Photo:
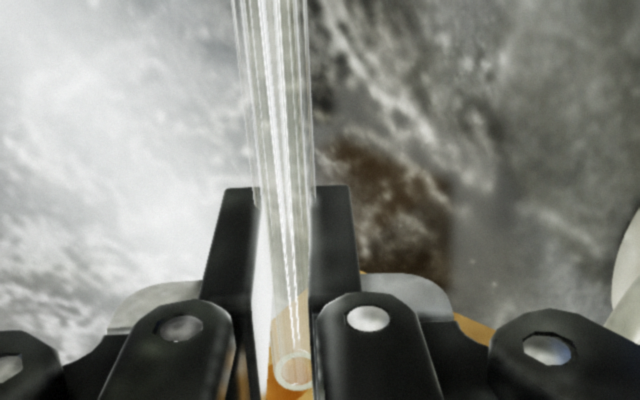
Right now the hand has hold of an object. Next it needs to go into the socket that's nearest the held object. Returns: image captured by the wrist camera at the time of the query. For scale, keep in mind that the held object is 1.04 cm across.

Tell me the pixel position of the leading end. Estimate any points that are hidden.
(298, 371)
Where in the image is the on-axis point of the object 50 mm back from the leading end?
(282, 166)
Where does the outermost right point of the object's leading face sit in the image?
(323, 366)
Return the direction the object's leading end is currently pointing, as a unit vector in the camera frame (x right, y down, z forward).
[0.03, 0.82, 0.57]
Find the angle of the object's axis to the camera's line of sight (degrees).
40 degrees
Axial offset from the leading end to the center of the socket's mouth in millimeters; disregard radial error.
2.2 mm
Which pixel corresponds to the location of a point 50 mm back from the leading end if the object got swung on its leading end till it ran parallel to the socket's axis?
(256, 169)
